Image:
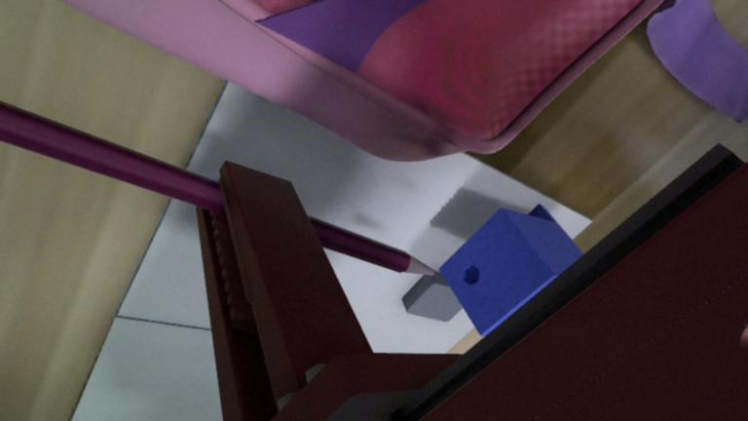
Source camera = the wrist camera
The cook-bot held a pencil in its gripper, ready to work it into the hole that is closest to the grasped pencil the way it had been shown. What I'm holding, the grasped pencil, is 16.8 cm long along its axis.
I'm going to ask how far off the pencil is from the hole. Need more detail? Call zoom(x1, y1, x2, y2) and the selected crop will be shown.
zoom(400, 220, 510, 330)
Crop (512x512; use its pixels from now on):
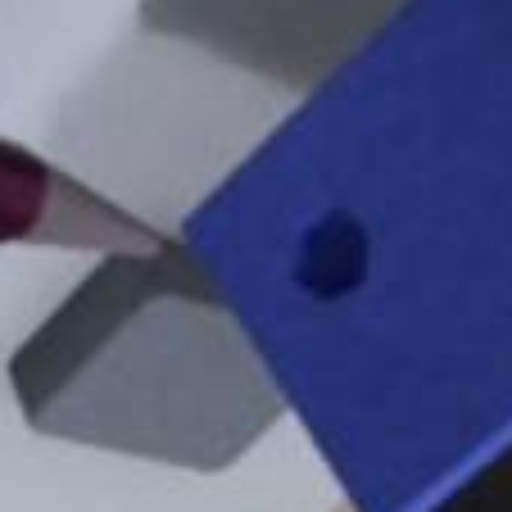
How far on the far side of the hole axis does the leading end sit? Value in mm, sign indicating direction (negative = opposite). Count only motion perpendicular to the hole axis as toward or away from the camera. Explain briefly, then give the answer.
Leading end at (185, 255), hole at (326, 251)
Gap along the axis ≈ 22.0 mm
Pushed straight in, it lands at (327, 264)
Its miss has a component of 0.6 px closer to the camera
Scale that way ≈ 9.05 px/mm
Offset = 0.6 / 9.05 = 0.1 mm
Answer: -0.1
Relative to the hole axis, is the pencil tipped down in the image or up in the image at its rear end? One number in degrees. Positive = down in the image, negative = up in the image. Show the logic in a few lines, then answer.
Leading end at (185, 255)
20 mm back along its center line: (23, 198)
If it were straight, that would be at (33, 246)
The difference has a component of 47.2 px up in the image
At about 12.44 px/mm, that's 47.2 / 12.44 = 3.8 mm
Its rear end leans asin(3.8 / 20) = 11° that way, so its leading end points down in the image
Answer: -11
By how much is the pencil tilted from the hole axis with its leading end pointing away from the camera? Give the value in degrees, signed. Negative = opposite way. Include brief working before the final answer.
If it were straight, the pencil would be seen about 37° from end-on
It's seen about 43° from end-on
Its rear end leans 43 - 37 = 6° farther from the camera, so its leading end points closer to the camera
Answer: -6
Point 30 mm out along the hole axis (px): (127, 237)
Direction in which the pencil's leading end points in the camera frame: [0.75, 0.32, 0.58]
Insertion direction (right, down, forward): [0.71, 0.14, 0.69]
